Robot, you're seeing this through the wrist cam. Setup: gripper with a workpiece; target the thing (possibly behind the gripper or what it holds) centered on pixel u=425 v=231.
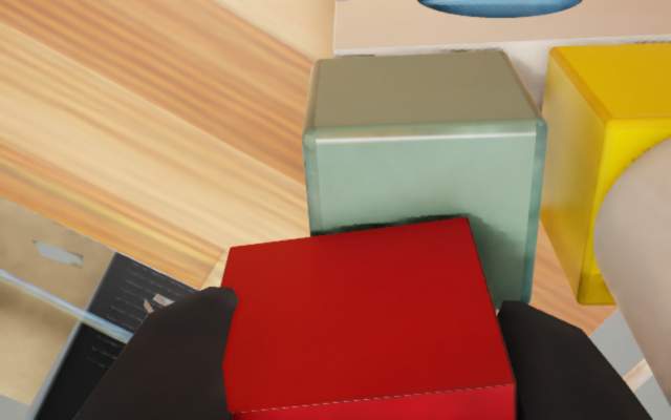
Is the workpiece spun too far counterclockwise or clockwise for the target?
Counterclockwise
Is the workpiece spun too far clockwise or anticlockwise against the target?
anticlockwise
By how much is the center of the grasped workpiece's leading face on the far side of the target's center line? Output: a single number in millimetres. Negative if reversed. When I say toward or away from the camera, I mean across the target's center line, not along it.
12.1
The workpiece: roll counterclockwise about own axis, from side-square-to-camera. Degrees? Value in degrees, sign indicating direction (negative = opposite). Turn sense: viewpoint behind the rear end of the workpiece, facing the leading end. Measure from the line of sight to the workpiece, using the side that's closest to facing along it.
6
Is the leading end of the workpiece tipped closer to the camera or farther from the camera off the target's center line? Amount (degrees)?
0°
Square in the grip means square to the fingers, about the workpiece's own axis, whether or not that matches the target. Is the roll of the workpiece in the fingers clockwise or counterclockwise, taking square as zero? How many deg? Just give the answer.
counterclockwise, 11°
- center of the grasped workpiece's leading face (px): [361, 316]
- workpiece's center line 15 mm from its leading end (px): [364, 398]
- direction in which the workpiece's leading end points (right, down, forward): [0.01, -0.52, 0.85]
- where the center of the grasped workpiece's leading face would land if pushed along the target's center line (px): [361, 309]
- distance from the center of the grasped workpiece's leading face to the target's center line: 15.3 mm
